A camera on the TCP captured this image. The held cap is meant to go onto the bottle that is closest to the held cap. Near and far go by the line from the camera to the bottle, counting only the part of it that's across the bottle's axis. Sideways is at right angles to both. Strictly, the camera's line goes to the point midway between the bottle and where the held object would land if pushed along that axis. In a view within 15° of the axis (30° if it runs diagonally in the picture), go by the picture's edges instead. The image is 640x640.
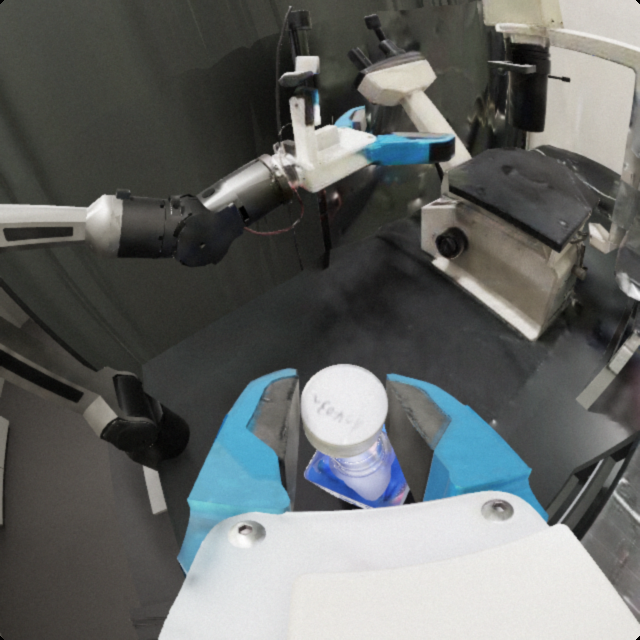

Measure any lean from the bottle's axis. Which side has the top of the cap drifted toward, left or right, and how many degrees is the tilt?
Right, 9°

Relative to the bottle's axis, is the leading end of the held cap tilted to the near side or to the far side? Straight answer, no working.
far side

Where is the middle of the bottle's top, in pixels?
(352, 438)

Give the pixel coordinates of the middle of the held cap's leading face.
(343, 418)

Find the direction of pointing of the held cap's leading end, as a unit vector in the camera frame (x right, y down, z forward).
[0.05, 0.59, 0.81]

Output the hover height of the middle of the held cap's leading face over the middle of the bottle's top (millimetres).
33 mm

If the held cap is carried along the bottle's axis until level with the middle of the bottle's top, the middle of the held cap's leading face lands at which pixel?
(352, 438)
